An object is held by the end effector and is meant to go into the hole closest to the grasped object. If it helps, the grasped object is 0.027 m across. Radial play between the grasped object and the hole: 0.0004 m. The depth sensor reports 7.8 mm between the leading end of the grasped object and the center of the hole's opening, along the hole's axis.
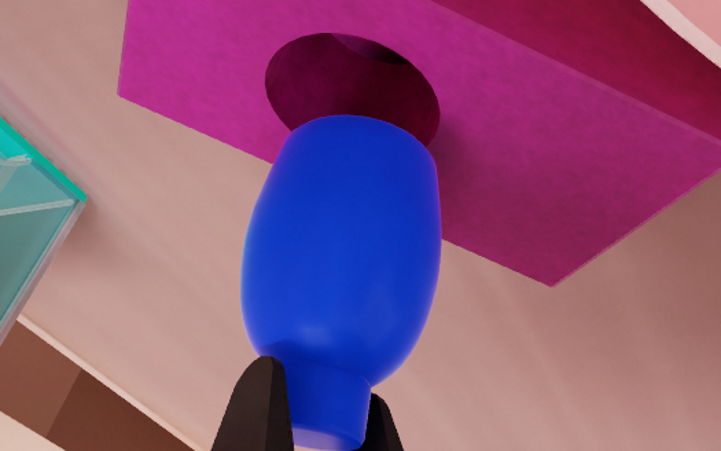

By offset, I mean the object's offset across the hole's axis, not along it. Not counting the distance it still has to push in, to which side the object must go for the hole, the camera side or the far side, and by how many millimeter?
To the camera side, 2 mm.

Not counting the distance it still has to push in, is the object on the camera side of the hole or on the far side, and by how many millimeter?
On the far side, 2 mm.

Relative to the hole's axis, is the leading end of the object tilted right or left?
Left

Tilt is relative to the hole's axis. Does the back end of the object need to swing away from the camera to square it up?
No

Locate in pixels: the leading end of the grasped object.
(359, 158)

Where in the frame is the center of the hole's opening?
(350, 104)

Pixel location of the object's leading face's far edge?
(344, 194)

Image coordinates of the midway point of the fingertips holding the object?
(317, 373)

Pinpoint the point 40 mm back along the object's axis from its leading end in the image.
(310, 431)

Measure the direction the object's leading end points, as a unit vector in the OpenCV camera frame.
[0.16, -0.84, 0.52]

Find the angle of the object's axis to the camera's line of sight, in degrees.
57°

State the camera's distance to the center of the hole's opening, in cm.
11.3 cm

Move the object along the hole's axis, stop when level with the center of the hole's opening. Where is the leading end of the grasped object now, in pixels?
(372, 120)
